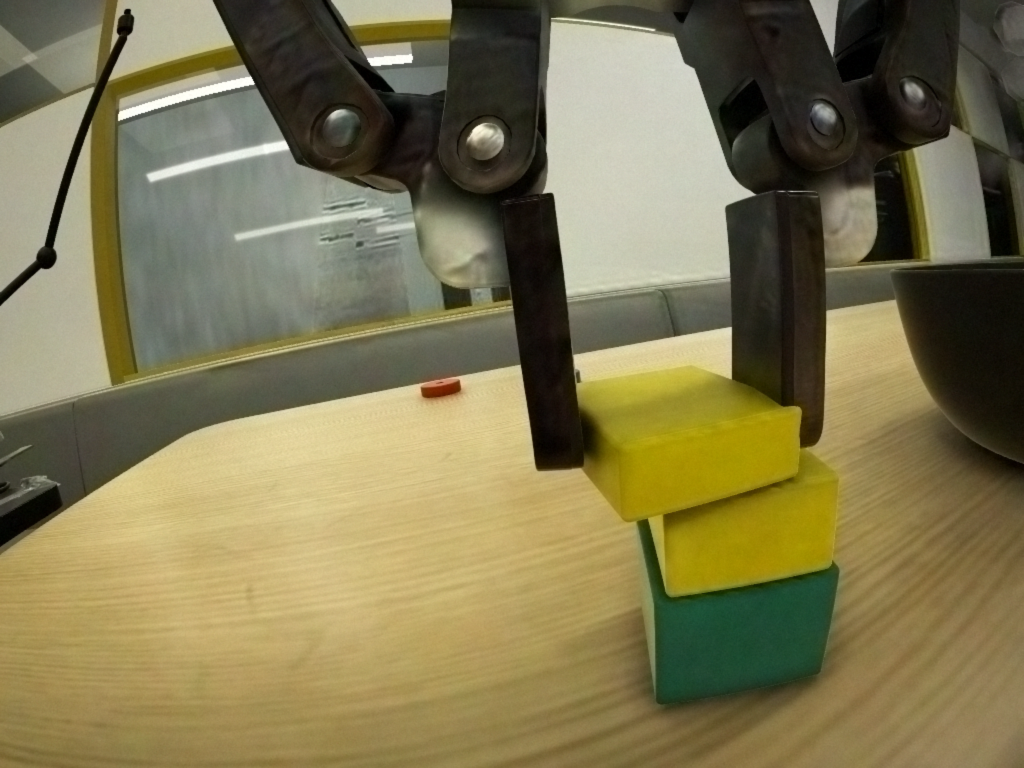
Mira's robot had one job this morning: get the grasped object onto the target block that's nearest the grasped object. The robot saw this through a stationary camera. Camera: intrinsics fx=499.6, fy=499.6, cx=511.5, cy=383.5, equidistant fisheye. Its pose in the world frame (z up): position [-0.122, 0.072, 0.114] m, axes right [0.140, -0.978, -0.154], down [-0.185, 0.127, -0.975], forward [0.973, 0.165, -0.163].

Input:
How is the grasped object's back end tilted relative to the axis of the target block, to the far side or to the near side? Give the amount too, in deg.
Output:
2.8° to the near side

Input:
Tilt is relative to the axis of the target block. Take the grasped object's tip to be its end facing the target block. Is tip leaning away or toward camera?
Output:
away

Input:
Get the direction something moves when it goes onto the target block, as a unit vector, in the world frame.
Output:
[0.00, 0.00, -1.00]

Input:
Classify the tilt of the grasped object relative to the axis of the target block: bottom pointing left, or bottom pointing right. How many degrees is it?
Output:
3.2° left

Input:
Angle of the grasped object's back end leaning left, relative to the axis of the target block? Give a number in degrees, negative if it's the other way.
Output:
-3.2

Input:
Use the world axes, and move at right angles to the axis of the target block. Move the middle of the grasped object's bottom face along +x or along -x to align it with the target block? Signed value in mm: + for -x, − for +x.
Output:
-4.9

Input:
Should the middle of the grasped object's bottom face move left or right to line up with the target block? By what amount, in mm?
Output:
10.1 mm right

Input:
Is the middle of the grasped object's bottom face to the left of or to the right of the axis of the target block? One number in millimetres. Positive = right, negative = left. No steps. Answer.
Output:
-10.1

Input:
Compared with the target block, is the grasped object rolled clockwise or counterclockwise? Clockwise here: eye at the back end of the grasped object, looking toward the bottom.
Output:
Counterclockwise

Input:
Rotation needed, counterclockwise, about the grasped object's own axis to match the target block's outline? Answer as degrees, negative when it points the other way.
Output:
-17.4

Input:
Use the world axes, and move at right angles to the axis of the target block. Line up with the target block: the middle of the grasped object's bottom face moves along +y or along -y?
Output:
-y

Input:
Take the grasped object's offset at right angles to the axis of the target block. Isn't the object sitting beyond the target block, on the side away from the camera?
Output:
No

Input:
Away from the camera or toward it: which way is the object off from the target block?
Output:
toward

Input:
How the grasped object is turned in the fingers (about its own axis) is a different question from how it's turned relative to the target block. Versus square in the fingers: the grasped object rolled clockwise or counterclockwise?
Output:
Counterclockwise

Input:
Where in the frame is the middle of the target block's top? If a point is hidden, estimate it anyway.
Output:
(728, 452)

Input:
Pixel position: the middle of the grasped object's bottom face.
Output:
(668, 460)

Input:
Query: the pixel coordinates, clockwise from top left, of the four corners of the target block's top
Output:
(638, 436), (770, 417), (843, 472), (662, 503)

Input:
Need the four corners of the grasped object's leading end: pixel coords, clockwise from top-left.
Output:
(558, 444), (694, 418), (800, 477), (624, 527)

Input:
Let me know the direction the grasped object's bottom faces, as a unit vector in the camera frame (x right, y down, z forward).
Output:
[0.12, 0.97, 0.23]

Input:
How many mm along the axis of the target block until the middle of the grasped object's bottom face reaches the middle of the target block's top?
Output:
1.9 mm

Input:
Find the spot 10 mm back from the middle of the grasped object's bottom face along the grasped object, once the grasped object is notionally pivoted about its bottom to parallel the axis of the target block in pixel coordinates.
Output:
(663, 399)

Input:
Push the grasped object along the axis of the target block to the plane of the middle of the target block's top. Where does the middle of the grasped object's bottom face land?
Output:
(668, 472)

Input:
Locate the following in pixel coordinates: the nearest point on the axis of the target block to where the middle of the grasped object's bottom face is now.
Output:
(727, 442)

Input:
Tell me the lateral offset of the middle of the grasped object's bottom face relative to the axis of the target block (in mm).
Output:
12.4
